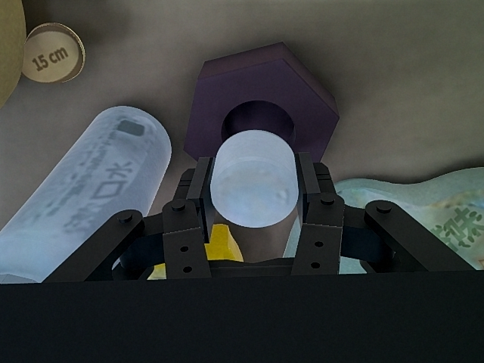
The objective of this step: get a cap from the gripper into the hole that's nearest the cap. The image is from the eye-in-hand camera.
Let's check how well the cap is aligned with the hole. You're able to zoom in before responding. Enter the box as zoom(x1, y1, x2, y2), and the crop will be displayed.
zoom(140, 40, 330, 230)
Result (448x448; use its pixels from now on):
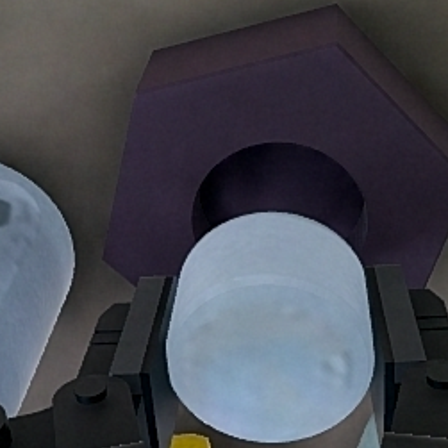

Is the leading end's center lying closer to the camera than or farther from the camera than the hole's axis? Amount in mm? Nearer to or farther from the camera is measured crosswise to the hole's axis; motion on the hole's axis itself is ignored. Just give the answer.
Farther, 1.8 mm

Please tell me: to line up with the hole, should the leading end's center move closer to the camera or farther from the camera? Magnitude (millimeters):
Closer, 1.8 mm

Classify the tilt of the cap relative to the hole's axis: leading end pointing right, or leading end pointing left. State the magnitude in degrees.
Left, 1 degree
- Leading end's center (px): [272, 292]
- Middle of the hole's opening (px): [279, 224]
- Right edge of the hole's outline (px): [367, 231]
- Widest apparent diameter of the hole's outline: 176 px
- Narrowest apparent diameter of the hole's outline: 155 px
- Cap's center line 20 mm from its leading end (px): [269, 352]
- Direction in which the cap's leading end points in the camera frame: [0.06, -0.58, 0.81]
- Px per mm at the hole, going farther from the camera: 4.0
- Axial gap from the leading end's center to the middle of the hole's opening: 24.8 mm
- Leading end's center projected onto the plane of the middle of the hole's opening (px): [278, 231]
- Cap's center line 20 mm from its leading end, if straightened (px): [267, 352]
